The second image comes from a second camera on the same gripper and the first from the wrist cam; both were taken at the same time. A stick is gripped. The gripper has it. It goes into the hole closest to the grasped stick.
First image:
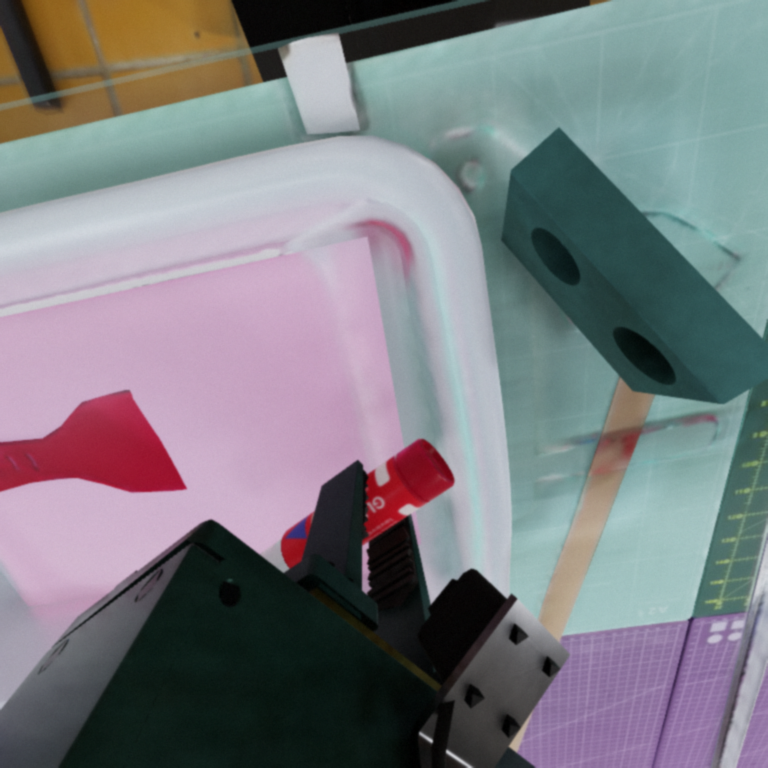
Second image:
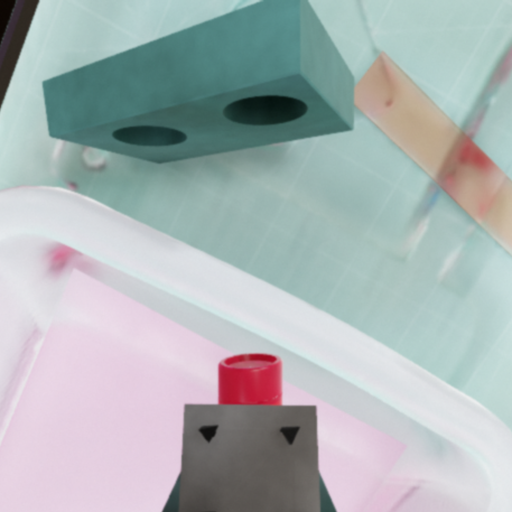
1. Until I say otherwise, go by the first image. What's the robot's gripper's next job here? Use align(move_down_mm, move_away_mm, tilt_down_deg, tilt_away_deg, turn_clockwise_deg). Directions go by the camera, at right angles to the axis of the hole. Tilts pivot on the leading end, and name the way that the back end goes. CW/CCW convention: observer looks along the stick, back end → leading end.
align(11.8, -1.3, -2, 3, 0)
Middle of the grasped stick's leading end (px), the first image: [437, 460]
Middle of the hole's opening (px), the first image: [642, 355]
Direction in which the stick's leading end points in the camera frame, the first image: [0.75, -0.63, -0.19]
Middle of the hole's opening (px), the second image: [265, 111]
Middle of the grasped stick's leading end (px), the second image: [250, 360]
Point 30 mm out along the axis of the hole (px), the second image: [267, 200]
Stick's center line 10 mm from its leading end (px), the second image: [251, 382]
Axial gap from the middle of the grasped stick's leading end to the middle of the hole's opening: 93.5 mm
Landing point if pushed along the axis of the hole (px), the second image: [241, 120]
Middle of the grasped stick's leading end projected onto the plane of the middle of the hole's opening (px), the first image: [619, 334]
